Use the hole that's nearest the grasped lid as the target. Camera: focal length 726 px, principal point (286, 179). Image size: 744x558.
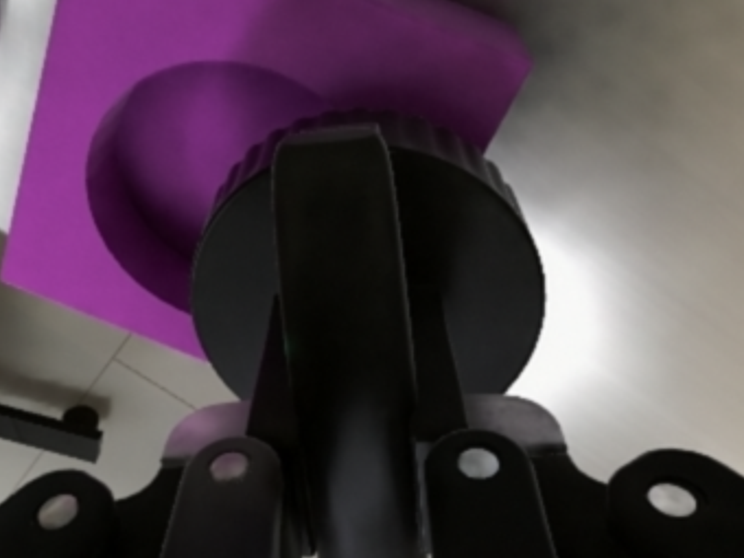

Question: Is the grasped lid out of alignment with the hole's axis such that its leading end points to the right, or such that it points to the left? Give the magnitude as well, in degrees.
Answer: left, 3°
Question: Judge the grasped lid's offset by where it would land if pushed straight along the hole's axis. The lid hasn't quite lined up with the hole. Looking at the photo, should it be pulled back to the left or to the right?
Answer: It should be pulled back to the left.
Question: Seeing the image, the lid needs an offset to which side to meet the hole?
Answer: The left
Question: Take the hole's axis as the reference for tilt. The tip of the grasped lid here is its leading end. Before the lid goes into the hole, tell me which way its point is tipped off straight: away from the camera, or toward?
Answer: Away
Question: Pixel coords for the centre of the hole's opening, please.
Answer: (228, 203)
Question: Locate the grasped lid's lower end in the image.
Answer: (362, 257)
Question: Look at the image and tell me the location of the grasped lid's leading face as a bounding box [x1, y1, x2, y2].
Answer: [205, 107, 524, 385]
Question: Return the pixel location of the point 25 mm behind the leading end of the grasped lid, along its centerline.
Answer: (362, 321)
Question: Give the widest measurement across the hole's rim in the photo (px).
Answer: 299 px
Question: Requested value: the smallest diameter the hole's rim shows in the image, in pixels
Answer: 255 px
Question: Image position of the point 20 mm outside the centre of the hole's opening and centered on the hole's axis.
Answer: (206, 247)
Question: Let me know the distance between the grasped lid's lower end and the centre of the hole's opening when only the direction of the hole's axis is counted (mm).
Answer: 10.8 mm
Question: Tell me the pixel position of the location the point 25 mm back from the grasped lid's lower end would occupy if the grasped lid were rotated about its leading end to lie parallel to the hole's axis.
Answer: (353, 326)
